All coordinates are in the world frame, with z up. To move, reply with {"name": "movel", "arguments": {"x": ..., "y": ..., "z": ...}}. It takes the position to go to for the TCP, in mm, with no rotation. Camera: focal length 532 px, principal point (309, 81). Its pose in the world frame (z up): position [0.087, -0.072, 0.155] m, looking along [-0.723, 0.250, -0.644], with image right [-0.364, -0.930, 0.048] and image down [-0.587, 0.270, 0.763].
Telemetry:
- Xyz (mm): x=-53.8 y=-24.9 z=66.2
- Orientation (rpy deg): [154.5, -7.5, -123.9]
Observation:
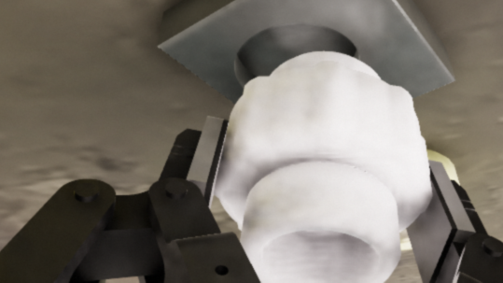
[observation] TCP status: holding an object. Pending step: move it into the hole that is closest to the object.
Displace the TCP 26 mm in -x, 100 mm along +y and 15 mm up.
{"name": "movel", "arguments": {"x": -79.8, "y": 75.1, "z": 81.2}}
